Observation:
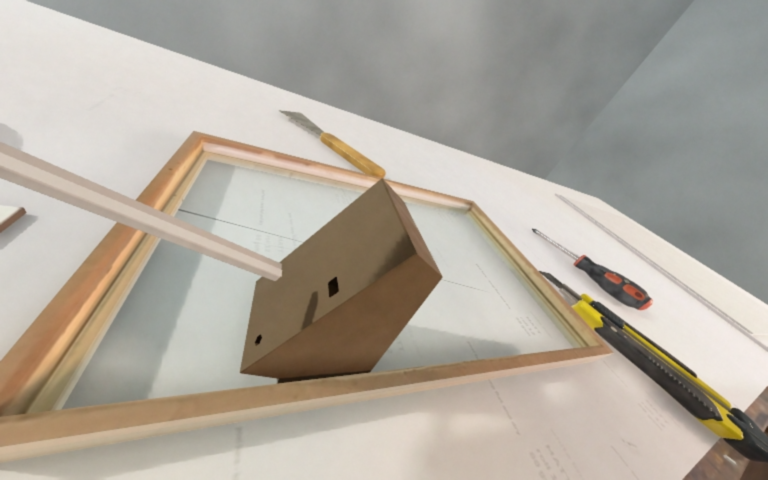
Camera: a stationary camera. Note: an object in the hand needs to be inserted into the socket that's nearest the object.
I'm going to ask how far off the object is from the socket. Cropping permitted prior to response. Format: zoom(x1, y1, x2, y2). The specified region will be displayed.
zoom(210, 190, 370, 350)
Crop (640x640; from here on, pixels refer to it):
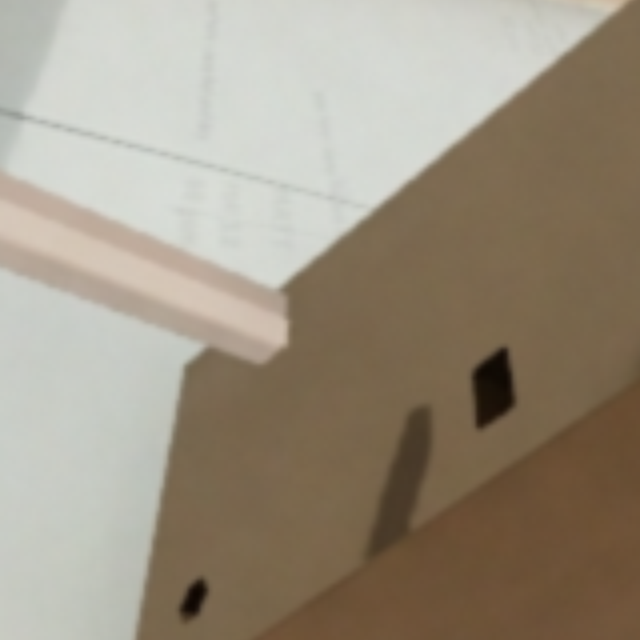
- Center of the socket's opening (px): (492,387)
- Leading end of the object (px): (276,330)
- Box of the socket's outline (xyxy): [471, 343, 515, 433]
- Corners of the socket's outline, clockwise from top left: (471,369), (508,343), (515,406), (476,433)
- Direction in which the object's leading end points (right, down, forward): [0.63, 0.45, 0.64]
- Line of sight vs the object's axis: 66.9 degrees
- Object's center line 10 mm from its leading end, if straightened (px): (151,271)
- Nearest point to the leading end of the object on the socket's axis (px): (345,312)
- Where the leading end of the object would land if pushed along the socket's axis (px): (423,398)
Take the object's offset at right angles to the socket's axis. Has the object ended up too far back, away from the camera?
Yes
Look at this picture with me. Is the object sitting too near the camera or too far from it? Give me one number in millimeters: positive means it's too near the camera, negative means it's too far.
-8.1 mm
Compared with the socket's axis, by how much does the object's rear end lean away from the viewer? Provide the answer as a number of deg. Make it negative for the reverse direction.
1.6
